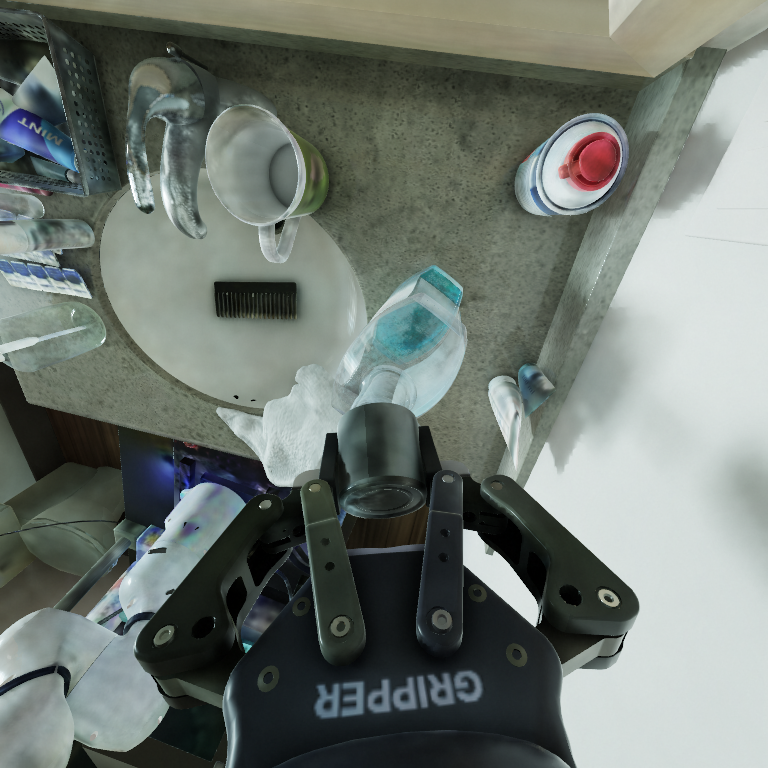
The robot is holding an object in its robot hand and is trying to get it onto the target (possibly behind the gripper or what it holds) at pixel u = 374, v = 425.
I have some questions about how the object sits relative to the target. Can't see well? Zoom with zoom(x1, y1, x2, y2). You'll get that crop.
zoom(280, 290, 500, 510)
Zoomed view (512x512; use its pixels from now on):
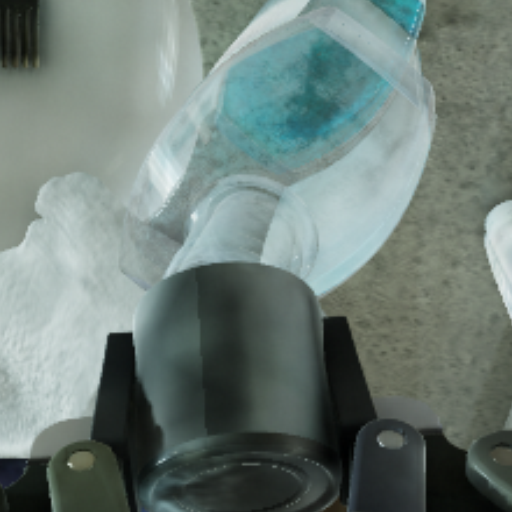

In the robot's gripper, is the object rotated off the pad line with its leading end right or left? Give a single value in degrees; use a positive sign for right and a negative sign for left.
-1

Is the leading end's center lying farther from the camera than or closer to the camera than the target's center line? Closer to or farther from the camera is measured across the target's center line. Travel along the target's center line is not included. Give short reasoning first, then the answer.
Leading end at (227, 318), target at (220, 315)
Gap along the axis ≈ 23.2 mm
Pushed straight on, it lands at (245, 267)
Its miss has a component of 53.1 px closer to the camera
Scale that way ≈ 3.2 px/mm
Offset = 53.1 / 3.2 = 16.6 mm
So: Closer

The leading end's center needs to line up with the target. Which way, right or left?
Left

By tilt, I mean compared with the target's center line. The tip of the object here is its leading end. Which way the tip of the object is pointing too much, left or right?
It points too much to the left.

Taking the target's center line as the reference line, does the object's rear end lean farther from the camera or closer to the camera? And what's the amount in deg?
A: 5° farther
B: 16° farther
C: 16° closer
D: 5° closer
B

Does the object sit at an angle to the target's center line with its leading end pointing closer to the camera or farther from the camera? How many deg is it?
16° closer

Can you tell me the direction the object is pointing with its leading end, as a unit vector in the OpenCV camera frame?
[-0.08, -0.74, 0.67]
